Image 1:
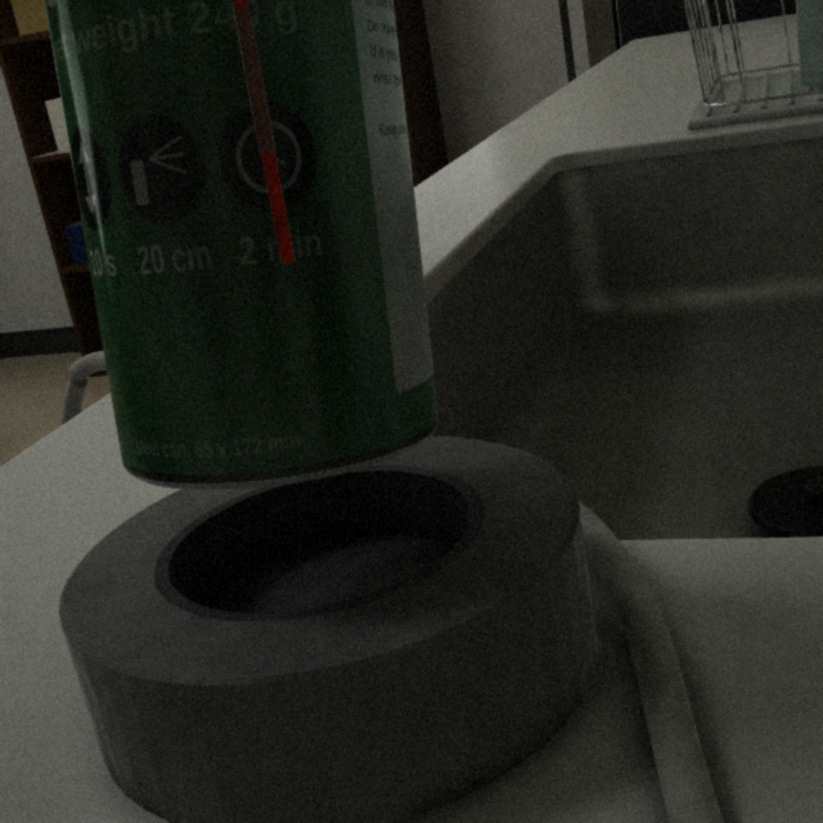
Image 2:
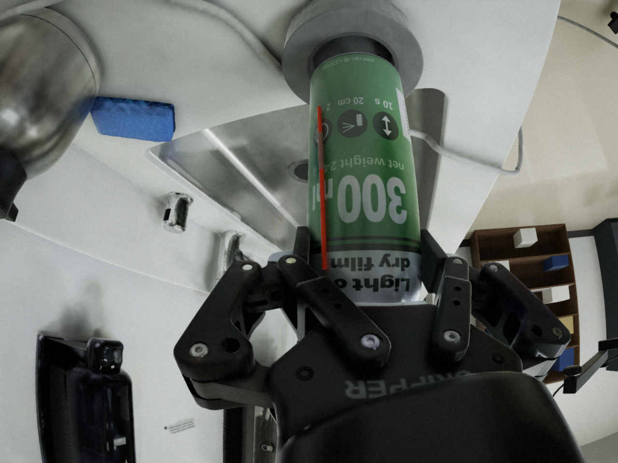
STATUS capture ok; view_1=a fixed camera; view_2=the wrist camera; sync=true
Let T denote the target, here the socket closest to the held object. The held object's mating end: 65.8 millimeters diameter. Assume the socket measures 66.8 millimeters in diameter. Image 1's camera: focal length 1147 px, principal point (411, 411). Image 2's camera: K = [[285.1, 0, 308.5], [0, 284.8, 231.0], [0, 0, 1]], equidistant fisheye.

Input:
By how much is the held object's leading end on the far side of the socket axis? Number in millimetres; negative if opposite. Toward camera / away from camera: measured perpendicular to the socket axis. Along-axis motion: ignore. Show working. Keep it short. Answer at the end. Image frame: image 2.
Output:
Image 2: leading end at (355, 82), socket at (353, 69)
Image 1: leading end at (284, 449), socket at (319, 533)
Let g be the gap along the axis, d the offset away from image 2's camera, and s the offset to the right in image 2
s ≈ 0.8 mm
In image 2 it looks 9.7 mm out along the axis: 0.61 g + 0.79 d = 9.7
In image 1 it looks 18.8 mm out along the axis: 0.91 g + 0.34 d + 0.23 s = 18.8
Solving: g = 22.3 mm, d = -4.9 mm
Final answer: -4.9

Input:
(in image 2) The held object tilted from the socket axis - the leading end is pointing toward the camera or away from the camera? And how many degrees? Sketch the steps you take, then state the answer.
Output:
Leading end at (355, 82)
50 mm back along its center line: (359, 138)
If it were straight, that would be at (359, 132)
The difference has a component of 6.9 px away from the camera
At about 0.97 px/mm, that's 6.9 / 0.97 = 7.1 mm
Its tail end leans asin(7.1 / 50) = 8° that way, so its leading end points toward the camera
Final answer: 8° toward
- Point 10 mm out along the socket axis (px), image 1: (310, 492)
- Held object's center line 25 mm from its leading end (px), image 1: (268, 331)
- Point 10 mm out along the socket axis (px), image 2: (353, 77)
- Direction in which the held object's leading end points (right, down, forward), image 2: [0.02, -0.98, 0.21]
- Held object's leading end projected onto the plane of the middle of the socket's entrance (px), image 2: (353, 64)
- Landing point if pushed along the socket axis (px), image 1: (305, 544)

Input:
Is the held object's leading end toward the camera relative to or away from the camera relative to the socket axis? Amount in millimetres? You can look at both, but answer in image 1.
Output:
3.6 mm toward
